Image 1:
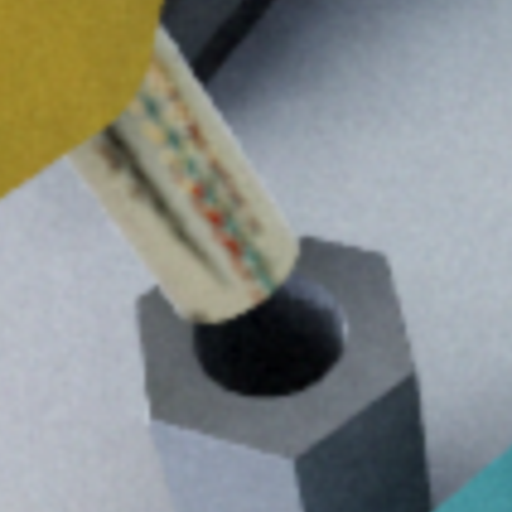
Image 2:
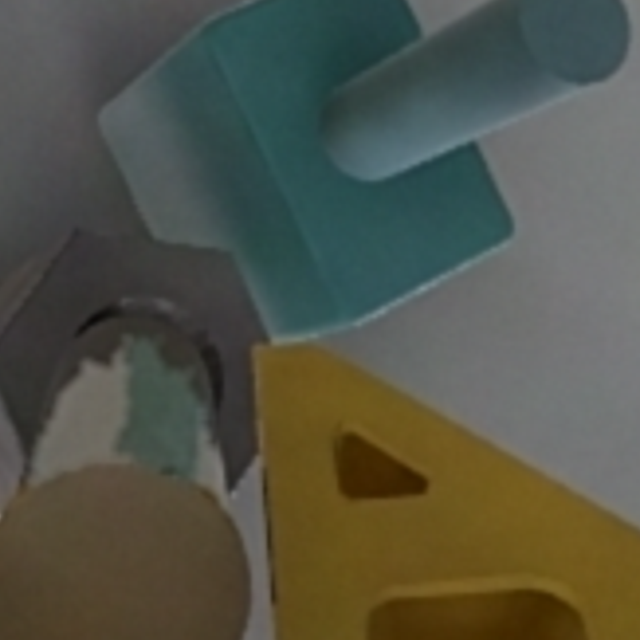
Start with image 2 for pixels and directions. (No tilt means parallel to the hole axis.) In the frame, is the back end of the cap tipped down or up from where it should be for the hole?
down

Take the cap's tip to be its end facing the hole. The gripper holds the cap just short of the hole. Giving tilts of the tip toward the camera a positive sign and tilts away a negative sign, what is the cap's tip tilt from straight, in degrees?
-20.9°

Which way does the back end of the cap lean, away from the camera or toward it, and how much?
Toward the camera, 20.9 degrees.

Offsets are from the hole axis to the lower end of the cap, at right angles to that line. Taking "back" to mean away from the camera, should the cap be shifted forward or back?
back

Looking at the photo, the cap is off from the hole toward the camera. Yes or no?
Yes

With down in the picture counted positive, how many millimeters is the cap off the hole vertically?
1 mm

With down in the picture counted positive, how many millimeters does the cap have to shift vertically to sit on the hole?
-1 mm

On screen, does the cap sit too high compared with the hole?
No
